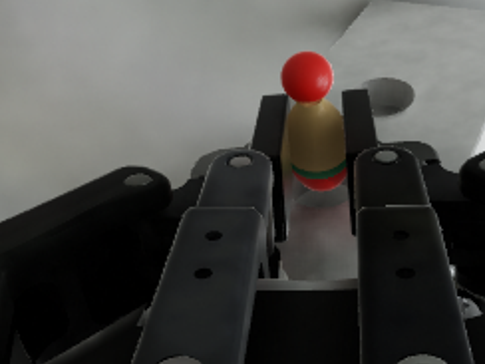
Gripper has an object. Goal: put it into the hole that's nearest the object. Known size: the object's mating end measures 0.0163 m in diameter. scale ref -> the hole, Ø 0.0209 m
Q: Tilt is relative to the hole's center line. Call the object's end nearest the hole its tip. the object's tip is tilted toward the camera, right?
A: no
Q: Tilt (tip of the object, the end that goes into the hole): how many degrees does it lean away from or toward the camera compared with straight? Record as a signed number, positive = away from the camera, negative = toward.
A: 9°
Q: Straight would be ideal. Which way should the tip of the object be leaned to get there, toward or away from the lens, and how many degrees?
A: Toward the lens, 9°
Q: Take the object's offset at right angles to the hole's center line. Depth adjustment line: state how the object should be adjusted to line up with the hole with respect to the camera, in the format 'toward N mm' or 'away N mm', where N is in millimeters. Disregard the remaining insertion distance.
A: away 3.5 mm
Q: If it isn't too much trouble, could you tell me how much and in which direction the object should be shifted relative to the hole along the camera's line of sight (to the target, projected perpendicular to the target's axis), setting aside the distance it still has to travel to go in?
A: 3.5 mm away from the camera
